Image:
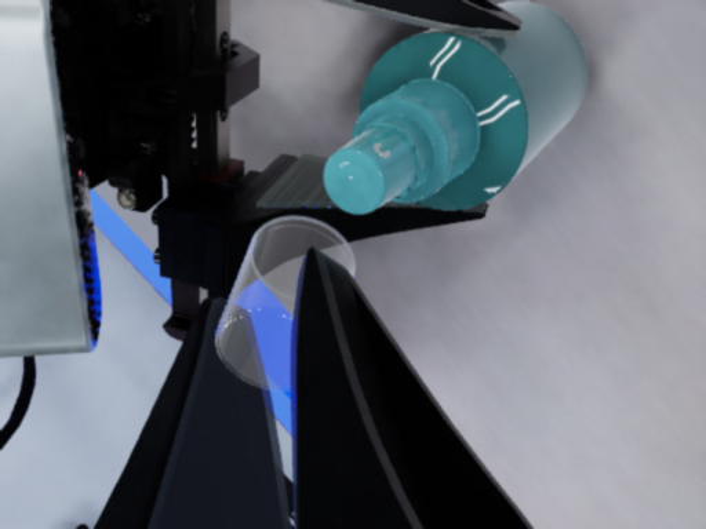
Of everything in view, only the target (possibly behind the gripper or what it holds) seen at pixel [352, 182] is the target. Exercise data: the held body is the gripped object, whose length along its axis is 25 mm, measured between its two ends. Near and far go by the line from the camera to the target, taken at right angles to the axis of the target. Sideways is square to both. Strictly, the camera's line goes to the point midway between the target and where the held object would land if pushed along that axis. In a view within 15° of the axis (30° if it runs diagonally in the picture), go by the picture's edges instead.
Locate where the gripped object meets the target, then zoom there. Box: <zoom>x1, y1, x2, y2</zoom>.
<zoom>140, 90, 470, 420</zoom>
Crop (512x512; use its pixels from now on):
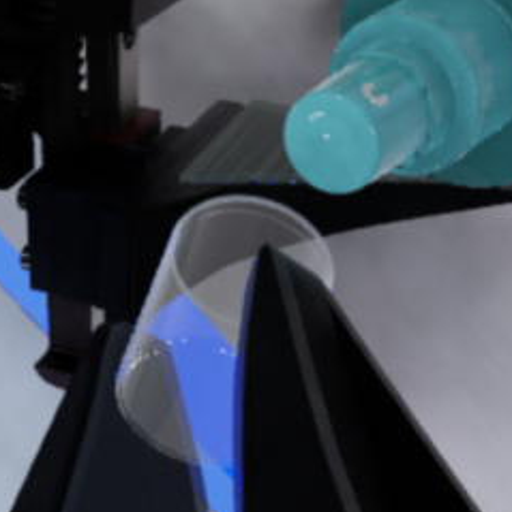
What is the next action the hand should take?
Tilt the gripped object's tail end 21° toward the top of the picture and 7° further from the camera, pivoting on its leading end. Shift the gripped object 6 mm toward the top of the picture and 6 mm nearer to the camera. Then guide it straight on.
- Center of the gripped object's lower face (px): (251, 264)
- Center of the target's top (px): (329, 144)
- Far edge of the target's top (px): (293, 171)
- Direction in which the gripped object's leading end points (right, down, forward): [0.16, -0.62, 0.77]
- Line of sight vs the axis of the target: 34°
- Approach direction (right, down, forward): [0.47, -0.41, 0.79]
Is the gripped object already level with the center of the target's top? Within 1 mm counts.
No
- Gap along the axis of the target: 21 mm
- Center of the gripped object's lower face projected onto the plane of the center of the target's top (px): (329, 203)
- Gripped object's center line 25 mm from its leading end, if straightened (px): (127, 358)
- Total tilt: 22°
